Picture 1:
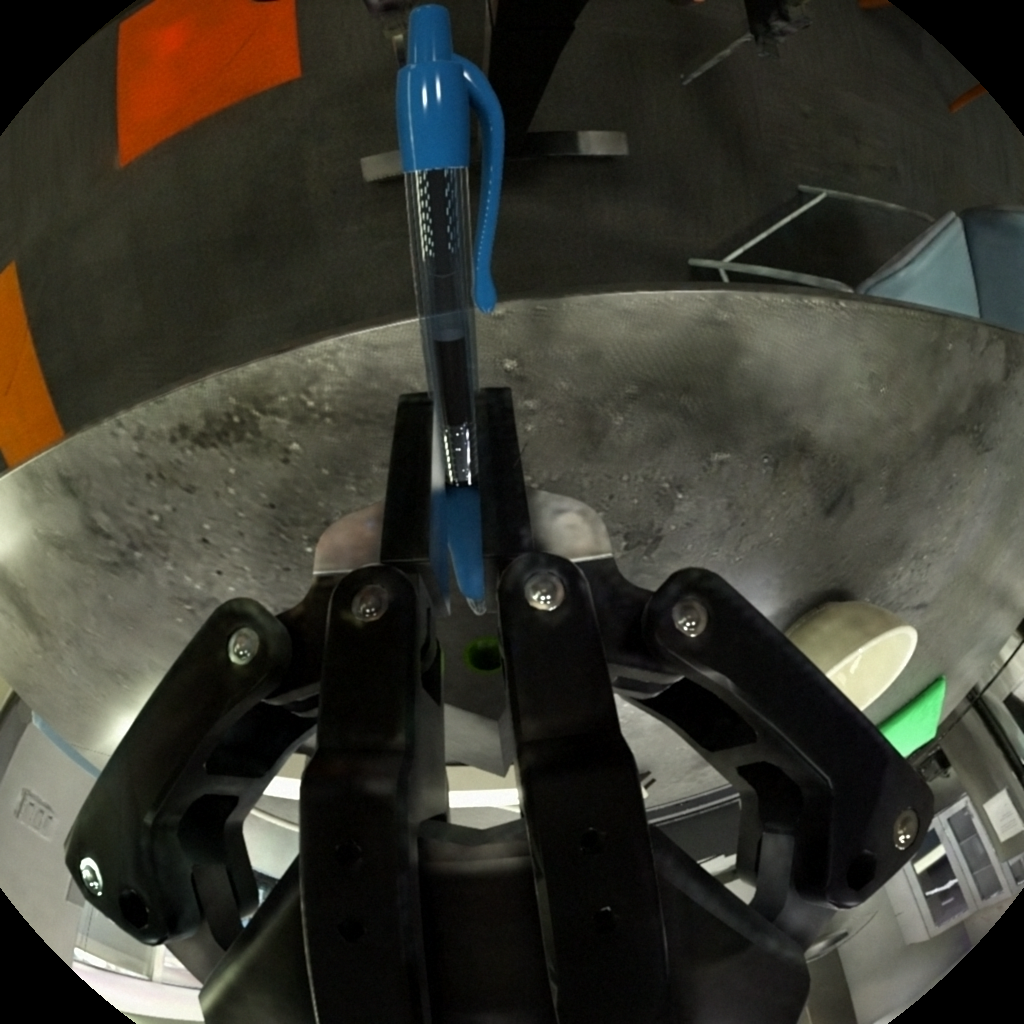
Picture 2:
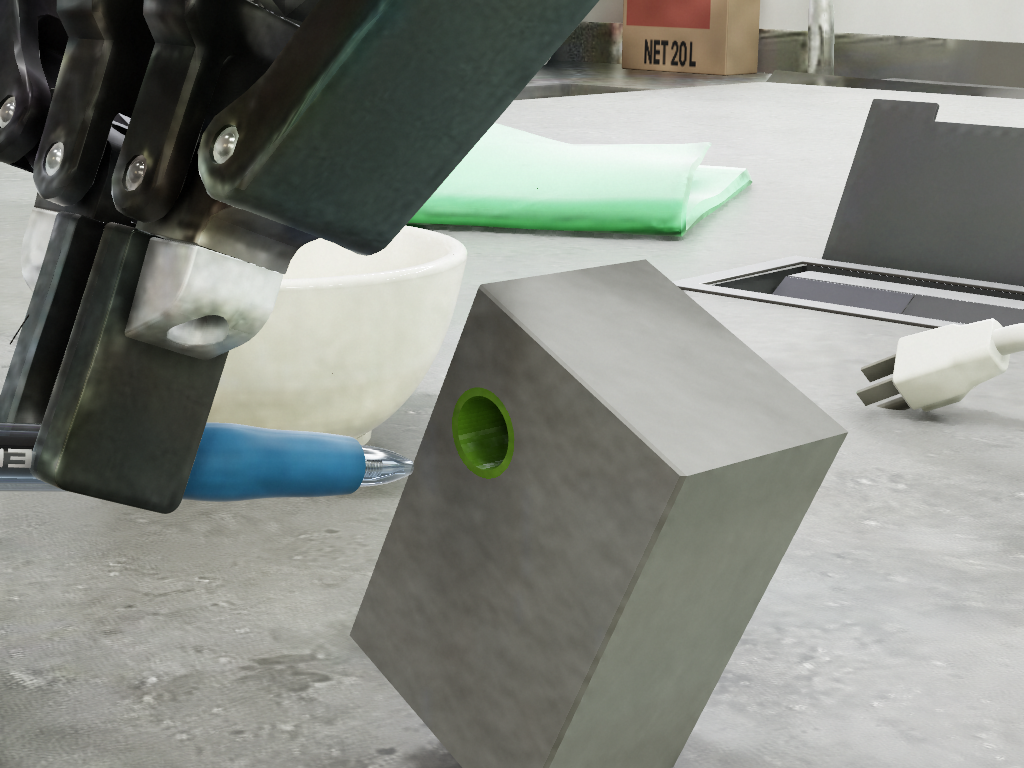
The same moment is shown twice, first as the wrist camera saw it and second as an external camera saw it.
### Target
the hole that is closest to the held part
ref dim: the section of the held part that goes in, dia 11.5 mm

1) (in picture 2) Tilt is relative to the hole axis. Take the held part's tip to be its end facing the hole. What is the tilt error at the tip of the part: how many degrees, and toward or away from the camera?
4° away from the camera
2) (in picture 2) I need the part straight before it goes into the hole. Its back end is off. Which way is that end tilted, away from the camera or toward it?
Toward the camera.
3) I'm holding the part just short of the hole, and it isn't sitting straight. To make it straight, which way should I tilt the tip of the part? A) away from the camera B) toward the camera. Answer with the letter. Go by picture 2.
B
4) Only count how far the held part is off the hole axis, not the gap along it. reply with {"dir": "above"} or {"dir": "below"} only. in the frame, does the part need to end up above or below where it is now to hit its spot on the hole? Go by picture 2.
{"dir": "above"}
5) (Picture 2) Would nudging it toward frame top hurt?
No
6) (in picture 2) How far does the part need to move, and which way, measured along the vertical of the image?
2.7 mm toward the top
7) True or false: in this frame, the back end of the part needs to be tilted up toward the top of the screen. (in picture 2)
False
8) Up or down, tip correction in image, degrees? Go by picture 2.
Up 11°
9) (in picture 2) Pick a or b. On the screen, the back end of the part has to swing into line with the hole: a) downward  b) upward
a
